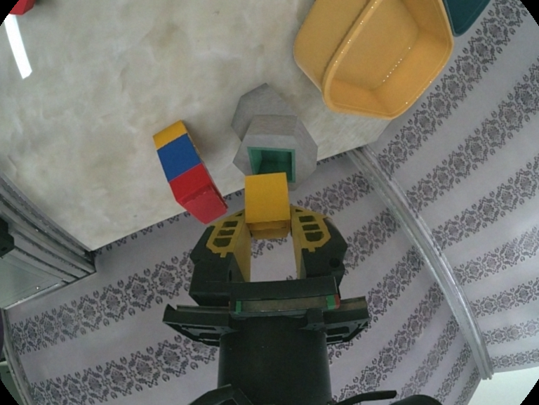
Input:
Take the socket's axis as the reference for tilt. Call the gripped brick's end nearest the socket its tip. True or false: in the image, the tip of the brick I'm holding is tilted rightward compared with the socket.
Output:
False
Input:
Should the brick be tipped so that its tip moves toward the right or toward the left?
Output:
Its tip should move toward the right.
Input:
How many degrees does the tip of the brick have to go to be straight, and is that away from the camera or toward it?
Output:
9°, away from the camera
